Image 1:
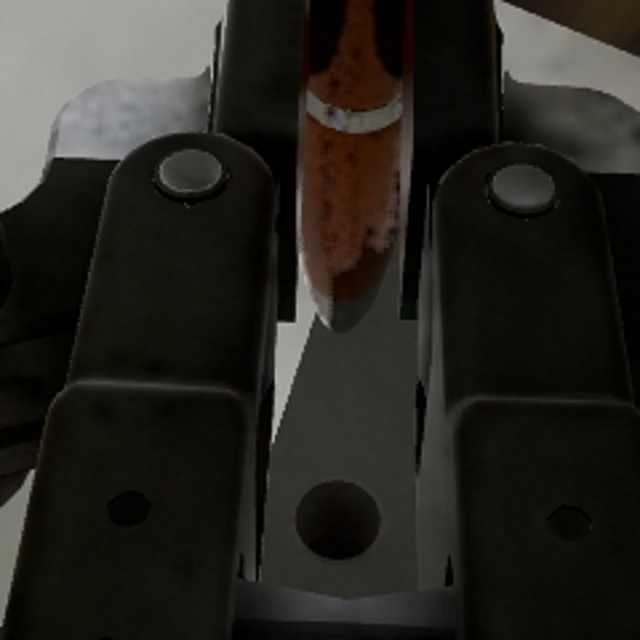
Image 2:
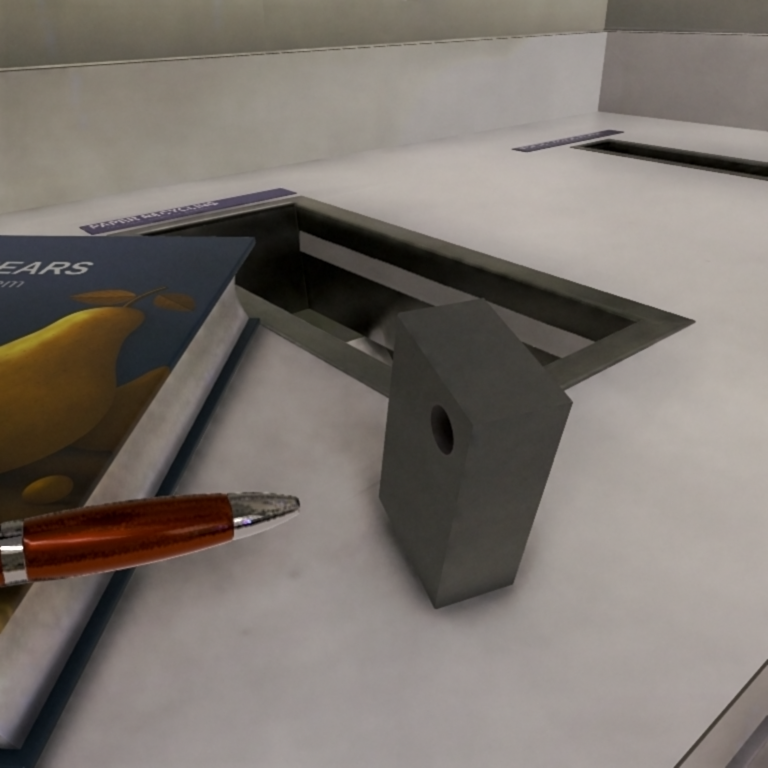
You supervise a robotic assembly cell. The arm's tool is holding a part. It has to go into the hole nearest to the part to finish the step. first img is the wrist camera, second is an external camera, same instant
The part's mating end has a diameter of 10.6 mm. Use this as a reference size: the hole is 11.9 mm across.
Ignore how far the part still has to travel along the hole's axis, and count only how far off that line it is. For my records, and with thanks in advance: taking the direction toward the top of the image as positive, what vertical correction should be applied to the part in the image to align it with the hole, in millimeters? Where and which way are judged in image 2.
+8.6 mm

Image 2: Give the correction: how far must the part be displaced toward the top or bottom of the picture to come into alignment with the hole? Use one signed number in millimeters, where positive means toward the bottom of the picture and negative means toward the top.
-8.6 mm

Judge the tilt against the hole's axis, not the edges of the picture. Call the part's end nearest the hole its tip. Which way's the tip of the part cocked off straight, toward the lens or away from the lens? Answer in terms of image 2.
Away

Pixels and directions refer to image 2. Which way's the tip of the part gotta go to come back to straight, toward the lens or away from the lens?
Toward

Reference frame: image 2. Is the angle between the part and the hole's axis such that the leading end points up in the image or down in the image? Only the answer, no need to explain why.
down

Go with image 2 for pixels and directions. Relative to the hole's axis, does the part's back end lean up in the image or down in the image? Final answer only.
up

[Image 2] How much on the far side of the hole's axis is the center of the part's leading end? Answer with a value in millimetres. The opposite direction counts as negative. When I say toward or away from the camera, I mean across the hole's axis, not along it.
4.7

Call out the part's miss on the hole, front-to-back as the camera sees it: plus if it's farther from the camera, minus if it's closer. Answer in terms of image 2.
+4.7 mm
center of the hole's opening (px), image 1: (337, 519)
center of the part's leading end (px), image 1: (340, 320)
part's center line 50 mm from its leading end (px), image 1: (357, 99)
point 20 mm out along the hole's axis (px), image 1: (344, 448)
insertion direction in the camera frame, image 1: [-0.03, 0.64, 0.77]
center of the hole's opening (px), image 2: (441, 429)
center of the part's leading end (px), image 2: (298, 505)
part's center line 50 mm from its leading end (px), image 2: (45, 547)
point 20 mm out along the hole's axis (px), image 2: (360, 448)
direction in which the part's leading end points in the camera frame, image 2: [0.92, -0.10, 0.38]
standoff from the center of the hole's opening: 35.1 mm
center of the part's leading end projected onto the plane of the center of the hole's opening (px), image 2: (443, 468)
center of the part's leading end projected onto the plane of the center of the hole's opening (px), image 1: (329, 455)

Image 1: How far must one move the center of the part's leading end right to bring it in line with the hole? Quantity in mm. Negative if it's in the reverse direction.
1.9

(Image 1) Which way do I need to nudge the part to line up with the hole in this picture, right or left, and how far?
Right, 1.9 mm
